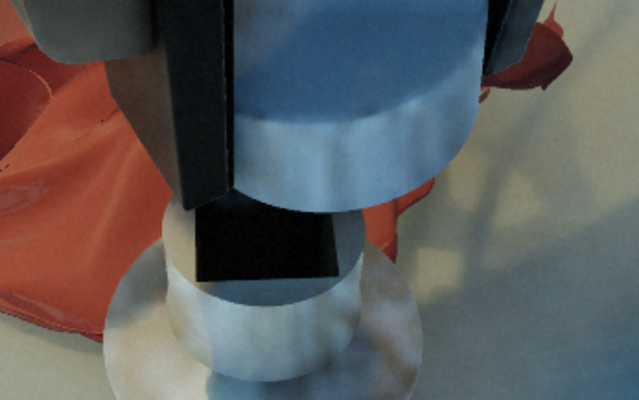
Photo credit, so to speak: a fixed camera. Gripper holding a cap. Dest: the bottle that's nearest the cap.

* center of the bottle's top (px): [264, 226]
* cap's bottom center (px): [331, 95]
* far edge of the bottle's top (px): [269, 155]
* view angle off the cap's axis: 44.8°
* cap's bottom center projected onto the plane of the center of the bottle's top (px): [323, 208]
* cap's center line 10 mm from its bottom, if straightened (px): [336, 31]
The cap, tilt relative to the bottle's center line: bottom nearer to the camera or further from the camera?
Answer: further
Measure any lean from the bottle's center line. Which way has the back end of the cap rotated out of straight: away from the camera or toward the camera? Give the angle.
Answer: Toward the camera, 6.2°
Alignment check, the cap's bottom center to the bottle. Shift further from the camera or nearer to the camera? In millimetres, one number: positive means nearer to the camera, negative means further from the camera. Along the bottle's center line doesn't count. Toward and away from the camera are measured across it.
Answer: 4
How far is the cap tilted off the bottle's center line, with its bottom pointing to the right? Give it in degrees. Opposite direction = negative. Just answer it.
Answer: 7.5
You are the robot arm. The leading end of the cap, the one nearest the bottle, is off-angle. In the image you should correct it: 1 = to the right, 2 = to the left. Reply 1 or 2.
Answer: 2
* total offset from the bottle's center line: 10 mm
